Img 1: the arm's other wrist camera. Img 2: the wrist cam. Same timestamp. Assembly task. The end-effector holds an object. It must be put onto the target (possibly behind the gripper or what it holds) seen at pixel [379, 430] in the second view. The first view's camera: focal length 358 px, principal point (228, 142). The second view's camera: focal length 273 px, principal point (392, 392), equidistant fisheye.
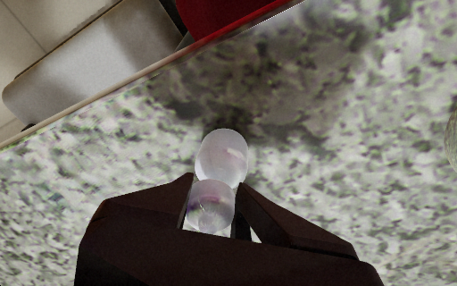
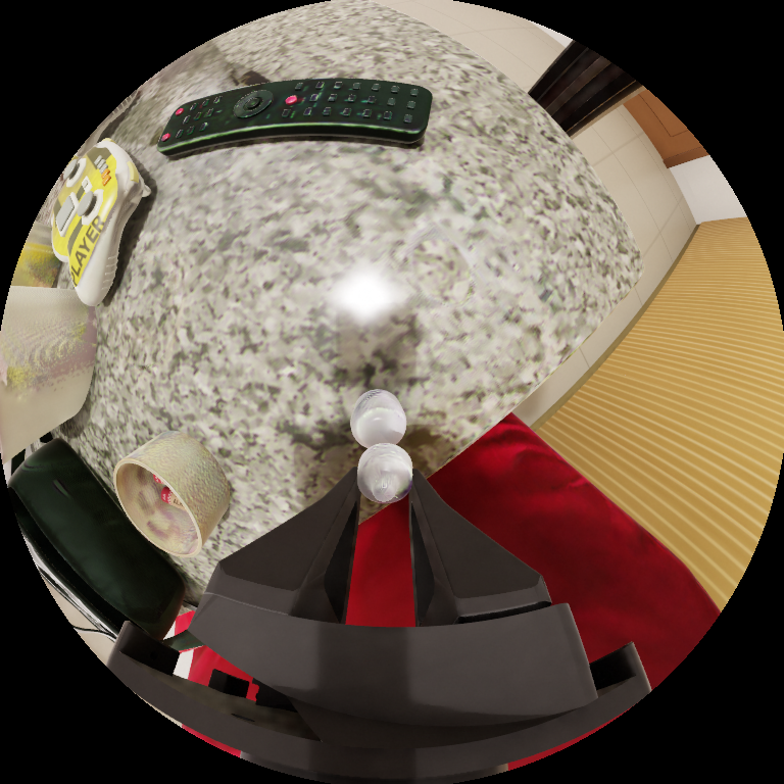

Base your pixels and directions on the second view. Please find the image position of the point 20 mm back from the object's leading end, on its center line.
(383, 492)
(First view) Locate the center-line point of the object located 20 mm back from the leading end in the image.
(208, 228)
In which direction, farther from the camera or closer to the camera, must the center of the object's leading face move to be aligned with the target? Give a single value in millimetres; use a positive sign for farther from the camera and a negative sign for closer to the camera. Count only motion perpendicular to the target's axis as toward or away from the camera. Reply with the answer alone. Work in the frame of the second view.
-7.2
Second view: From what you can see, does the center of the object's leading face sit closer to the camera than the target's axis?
no
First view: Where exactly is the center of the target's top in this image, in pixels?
(218, 178)
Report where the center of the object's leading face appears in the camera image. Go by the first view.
(211, 196)
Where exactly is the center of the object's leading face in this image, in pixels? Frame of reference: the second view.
(385, 466)
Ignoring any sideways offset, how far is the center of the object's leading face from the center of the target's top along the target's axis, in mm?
22.5 mm
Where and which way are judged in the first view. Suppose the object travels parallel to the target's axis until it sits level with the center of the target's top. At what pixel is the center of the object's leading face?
(217, 167)
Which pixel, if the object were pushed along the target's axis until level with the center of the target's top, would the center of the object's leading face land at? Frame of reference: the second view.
(383, 443)
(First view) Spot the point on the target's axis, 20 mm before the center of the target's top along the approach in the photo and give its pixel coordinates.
(213, 204)
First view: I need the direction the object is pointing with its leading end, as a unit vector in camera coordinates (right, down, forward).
[0.02, -0.57, 0.82]
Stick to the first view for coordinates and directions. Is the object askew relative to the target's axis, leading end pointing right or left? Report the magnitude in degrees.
left, 5°
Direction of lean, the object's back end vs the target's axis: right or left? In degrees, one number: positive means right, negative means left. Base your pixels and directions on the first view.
5
